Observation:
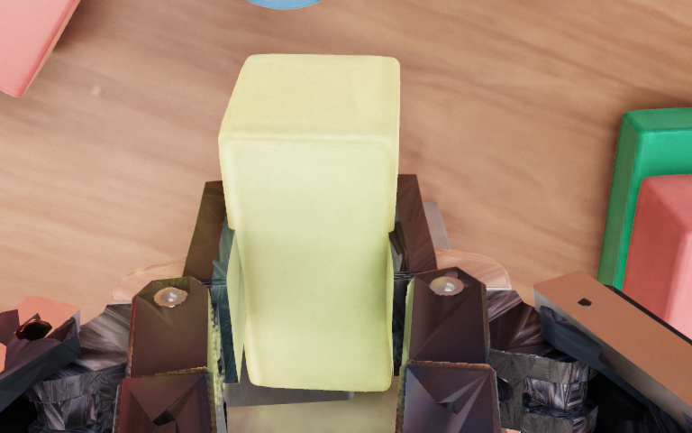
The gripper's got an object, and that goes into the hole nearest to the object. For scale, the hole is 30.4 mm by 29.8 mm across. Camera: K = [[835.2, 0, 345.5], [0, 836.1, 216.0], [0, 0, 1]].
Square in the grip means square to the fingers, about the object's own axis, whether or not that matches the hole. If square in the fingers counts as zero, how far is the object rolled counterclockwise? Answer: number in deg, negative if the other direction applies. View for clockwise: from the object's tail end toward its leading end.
-6

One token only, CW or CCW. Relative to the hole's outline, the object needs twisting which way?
CCW

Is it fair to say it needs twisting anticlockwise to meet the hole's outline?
Yes

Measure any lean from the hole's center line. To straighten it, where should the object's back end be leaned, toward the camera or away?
It should be leaned away from the camera.

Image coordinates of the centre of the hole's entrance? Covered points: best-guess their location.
(282,355)

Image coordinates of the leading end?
(326,339)

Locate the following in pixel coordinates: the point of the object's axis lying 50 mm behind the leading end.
(316,143)

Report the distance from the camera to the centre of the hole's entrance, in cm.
18.5 cm

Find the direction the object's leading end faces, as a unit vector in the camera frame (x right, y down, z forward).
[0.02, 0.79, 0.61]

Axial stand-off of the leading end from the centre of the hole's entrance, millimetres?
4 mm

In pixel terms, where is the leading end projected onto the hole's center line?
(281,341)

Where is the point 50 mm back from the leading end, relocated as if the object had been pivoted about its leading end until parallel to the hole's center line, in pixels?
(315,128)

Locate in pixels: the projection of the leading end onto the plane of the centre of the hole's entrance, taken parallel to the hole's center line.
(326,352)
